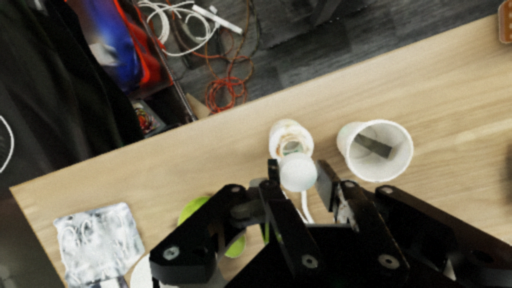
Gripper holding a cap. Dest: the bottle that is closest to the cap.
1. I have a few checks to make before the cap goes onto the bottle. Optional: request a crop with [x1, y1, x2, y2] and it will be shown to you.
[260, 110, 360, 210]
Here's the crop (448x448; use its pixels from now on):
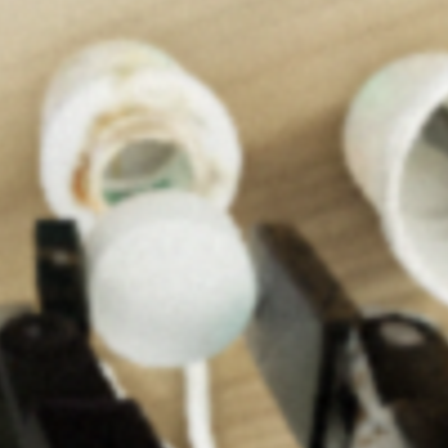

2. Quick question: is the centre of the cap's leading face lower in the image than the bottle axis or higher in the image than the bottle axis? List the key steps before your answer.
Leading end at (161, 263), bottle at (150, 187)
Gap along the axis ≈ 29.4 mm
Pushed straight on, it lands at (146, 217)
Its miss has a component of 29.6 px toward the bottom of the picture
Scale that way ≈ 5.03 px/mm
Offset = 29.6 / 5.03 = 5.9 mm
Final answer: Lower

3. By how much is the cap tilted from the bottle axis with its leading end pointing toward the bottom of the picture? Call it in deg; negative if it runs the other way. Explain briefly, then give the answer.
Leading end at (161, 263)
10 mm back along its center line: (170, 293)
If it were straight, that would be at (167, 282)
The difference has a component of 11.5 px toward the bottom of the picture
At about 6.12 px/mm, that's 11.5 / 6.12 = 1.9 mm
Its rear end leans asin(1.9 / 10) = 11° that way, so its leading end points toward the top of the picture
Final answer: -11

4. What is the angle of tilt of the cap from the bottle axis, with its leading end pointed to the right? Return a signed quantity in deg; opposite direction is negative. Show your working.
Leading end at (161, 263)
10 mm back along its center line: (170, 293)
If it were straight, that would be at (167, 282)
The difference has a component of 3.1 px to the right
At about 6.48 px/mm, that's 3.1 / 6.48 = 0.5 mm
Its rear end leans asin(0.5 / 10) = 3° that way, so its leading end points to the left
Final answer: -3
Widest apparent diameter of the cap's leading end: 166 px
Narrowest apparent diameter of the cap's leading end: 144 px
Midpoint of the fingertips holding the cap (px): (155, 270)
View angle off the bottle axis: 14 degrees
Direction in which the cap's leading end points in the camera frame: [0.02, -0.38, 0.93]
